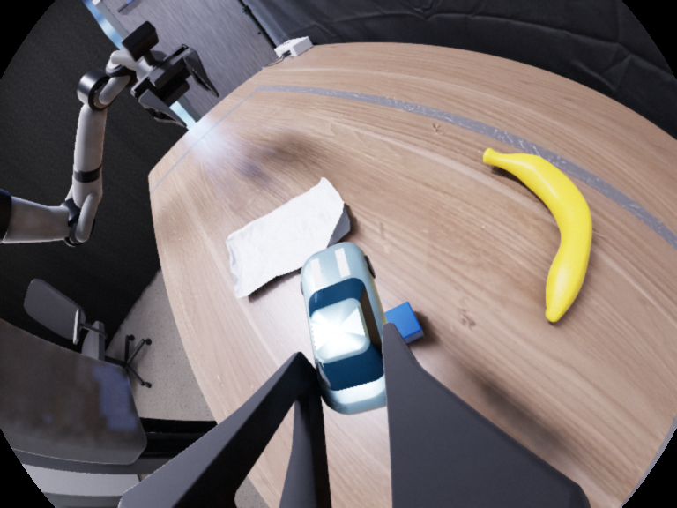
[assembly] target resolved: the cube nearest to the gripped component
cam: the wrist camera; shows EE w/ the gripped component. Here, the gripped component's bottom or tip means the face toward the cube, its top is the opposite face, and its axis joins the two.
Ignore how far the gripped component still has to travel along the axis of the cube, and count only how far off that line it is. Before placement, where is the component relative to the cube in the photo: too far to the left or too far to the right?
It's too far to the left.
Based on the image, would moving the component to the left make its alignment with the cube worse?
Yes
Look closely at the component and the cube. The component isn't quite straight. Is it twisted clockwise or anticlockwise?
clockwise
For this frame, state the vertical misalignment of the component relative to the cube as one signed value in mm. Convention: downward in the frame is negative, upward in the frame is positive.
-21 mm
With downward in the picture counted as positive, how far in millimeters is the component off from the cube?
+21 mm
